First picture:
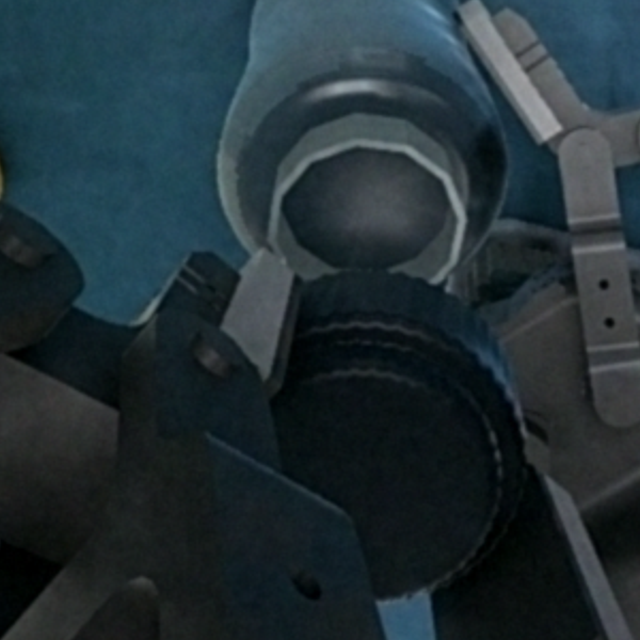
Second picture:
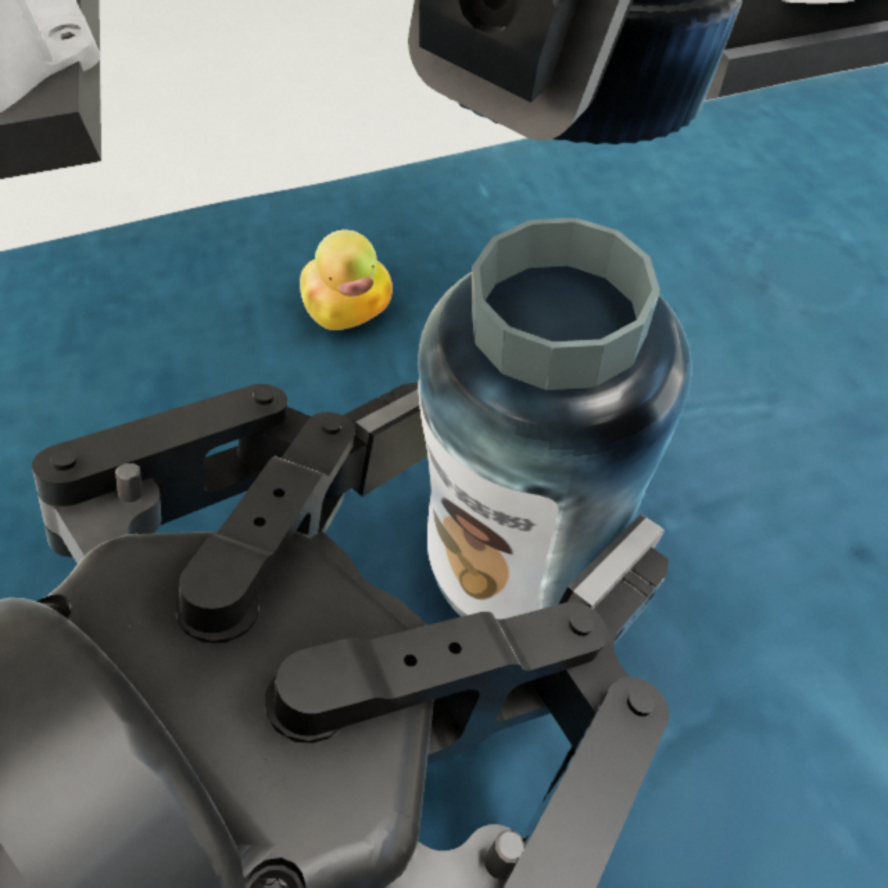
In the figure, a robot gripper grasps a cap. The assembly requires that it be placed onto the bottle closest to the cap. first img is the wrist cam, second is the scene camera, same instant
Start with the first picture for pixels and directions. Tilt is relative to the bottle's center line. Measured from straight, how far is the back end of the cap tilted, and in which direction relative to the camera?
10°, toward the camera
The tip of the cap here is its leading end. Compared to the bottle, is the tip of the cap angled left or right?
Right.
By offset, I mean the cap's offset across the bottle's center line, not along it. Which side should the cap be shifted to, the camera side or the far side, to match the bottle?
The camera side, 5.4 mm.
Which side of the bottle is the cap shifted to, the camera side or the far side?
The far side, 5.4 mm.
